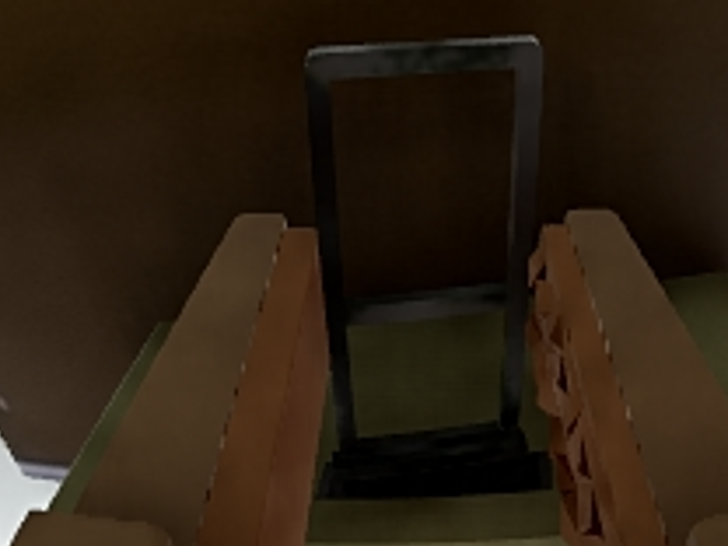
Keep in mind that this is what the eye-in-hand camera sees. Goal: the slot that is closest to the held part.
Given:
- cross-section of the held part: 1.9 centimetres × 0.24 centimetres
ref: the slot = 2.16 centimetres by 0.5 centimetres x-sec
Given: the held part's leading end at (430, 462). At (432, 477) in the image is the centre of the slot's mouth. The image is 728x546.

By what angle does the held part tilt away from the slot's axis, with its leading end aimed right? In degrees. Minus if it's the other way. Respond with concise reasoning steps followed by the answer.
Leading end at (430, 462)
30 mm back along its center line: (427, 200)
If it were straight, that would be at (364, 199)
The difference has a component of 60.7 px right
At about 12.75 px/mm, that's 60.7 / 12.75 = 4.8 mm
Its rear end leans asin(4.8 / 30) = 9° that way, so its leading end points left
Answer: -9
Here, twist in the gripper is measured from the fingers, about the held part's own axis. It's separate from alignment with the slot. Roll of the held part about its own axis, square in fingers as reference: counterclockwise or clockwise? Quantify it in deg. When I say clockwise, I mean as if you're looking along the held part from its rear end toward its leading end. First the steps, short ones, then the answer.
Across its leading end, its midline runs from (334, 473) to (523, 448)
Square in the fingers, that would run from (334, 461) to (526, 459)
So it's rolled about 9° counterclockwise
Answer: 9 degrees counterclockwise
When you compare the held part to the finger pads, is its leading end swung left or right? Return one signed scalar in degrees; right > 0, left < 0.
0
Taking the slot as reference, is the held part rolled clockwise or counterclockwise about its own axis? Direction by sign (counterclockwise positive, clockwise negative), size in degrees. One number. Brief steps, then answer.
Across its leading end, its midline runs from (334, 473) to (523, 448)
Matched to the slot, that would run from (335, 454) to (526, 467)
So it's rolled about 15° counterclockwise
Answer: 15
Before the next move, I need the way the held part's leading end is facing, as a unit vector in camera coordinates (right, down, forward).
[0.00, 0.92, 0.39]
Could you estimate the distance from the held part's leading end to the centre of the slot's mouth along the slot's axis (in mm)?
2.4
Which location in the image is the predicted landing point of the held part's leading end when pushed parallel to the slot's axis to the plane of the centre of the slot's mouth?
(434, 478)
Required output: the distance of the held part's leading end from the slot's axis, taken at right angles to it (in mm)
0.2
